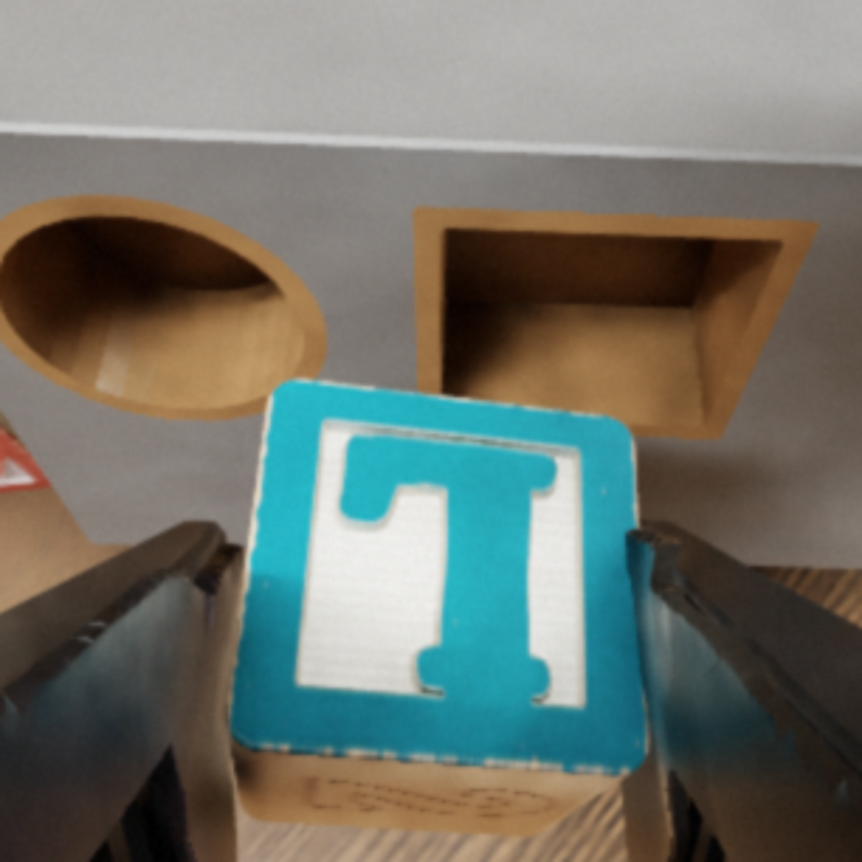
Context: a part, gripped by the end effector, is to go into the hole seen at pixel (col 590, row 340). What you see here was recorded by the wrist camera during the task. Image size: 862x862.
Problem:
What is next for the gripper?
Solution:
Turn the part 8° counterclockwise, as seen from its tail end. Shift the part 15.8 mm right and 3.4 mm to the far side. Then guide it straight in.

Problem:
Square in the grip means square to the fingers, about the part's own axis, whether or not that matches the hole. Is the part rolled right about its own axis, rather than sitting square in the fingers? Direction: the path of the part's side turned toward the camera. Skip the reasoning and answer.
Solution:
Yes

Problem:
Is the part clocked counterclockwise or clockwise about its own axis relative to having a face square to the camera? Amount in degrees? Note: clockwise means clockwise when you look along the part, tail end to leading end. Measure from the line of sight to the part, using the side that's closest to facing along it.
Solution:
Clockwise, 7°
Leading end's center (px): (432, 479)
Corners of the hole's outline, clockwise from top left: (440, 227), (784, 240), (704, 427), (439, 418)
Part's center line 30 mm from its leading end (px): (416, 797)
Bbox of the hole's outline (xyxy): [439, 227, 784, 427]
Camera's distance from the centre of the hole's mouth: 11.0 cm
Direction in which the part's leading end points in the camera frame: [0.03, -0.90, 0.43]
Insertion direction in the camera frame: [0.02, -0.89, 0.46]
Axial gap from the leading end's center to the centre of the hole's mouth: 19.1 mm
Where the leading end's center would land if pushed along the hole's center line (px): (439, 321)
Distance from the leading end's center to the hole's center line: 16.2 mm
